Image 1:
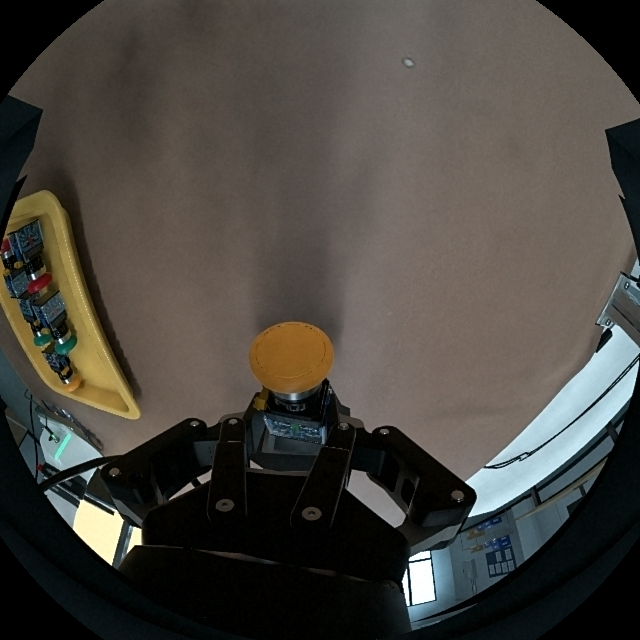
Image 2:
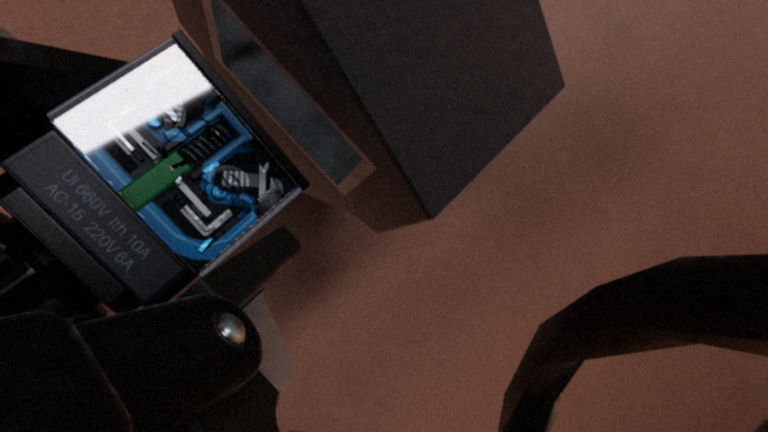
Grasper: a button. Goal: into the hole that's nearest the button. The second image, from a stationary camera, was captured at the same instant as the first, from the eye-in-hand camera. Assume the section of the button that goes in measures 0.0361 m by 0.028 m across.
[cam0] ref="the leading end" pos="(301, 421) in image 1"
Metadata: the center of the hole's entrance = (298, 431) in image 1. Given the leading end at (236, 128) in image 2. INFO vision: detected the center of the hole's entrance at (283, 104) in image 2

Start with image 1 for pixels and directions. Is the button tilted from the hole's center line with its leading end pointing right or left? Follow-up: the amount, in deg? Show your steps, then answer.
Leading end at (301, 421)
50 mm back along its center line: (295, 382)
If it were straight, that would be at (295, 371)
The difference has a component of 1.9 px left
At about 1.89 px/mm, that's 1.9 / 1.89 = 1.0 mm
Its back end leans asin(1.0 / 50) = 1° that way, so its leading end points right
So: right, 1°

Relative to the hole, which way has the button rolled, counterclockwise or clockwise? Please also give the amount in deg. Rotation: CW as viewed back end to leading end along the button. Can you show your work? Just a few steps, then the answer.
Across its leading end, its midline runs from (276, 417) to (328, 426)
Matched to the hole, that would run from (275, 420) to (328, 422)
So it's rolled about 9° clockwise
So: clockwise, 9°

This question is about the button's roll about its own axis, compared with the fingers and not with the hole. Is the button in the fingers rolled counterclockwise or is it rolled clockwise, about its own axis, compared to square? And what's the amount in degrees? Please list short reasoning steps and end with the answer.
Across its leading end, its midline runs from (276, 417) to (328, 426)
Square in the fingers, that would run from (275, 420) to (328, 422)
So it's rolled about 10° clockwise
So: clockwise, 10°

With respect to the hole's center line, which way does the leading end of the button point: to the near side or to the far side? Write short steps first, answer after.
If it were straight, the button would be seen about 33° from end-on
It's seen about 25° from end-on
Its back end leans 33 - 25 = 8° to the near side, so its leading end points to the far side
So: far side

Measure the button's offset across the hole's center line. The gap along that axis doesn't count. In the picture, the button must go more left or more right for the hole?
More left

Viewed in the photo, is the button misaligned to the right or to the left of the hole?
Right
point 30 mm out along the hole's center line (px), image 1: (294, 406)
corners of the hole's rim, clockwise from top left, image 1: (273, 411), (327, 413), (327, 452), (266, 449)
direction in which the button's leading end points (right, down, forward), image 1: [0.01, 0.72, 0.69]
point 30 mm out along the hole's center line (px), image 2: (172, 197)
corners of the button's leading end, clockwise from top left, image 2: (180, 28), (311, 184), (277, 199), (172, 80)
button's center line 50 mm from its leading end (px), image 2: (14, 295)
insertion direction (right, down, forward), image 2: [0.70, -0.68, 0.24]
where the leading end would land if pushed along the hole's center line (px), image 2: (274, 96)
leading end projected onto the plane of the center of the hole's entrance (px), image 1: (302, 429)

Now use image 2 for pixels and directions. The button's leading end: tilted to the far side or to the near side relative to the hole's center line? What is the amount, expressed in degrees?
far side, 8°
